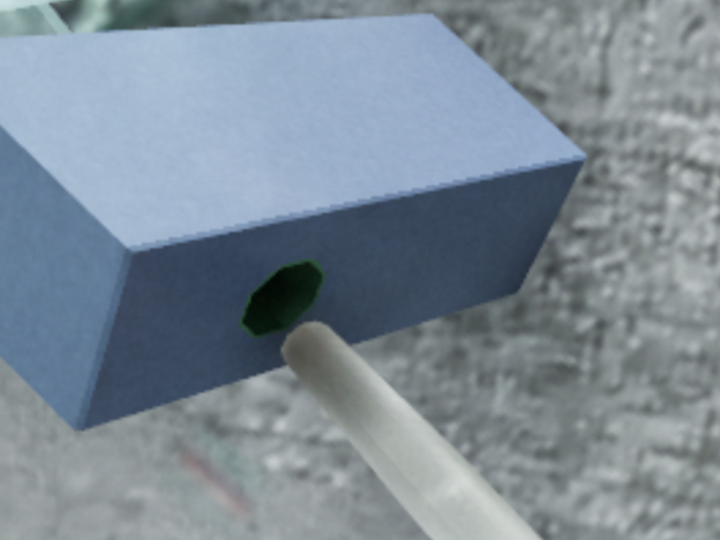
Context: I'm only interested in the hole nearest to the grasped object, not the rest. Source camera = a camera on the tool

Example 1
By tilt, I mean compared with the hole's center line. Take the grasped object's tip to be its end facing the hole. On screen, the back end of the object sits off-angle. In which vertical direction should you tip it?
Up
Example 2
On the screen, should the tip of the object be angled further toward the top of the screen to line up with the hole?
No
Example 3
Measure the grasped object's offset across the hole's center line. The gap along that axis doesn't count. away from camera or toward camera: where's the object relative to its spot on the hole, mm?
away from camera, 8 mm
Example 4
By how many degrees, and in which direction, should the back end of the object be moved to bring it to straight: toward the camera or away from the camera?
2°, away from the camera
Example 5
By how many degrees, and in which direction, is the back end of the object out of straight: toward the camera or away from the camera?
2°, toward the camera
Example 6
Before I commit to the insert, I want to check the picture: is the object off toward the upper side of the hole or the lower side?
It's off toward the lower side in the picture.
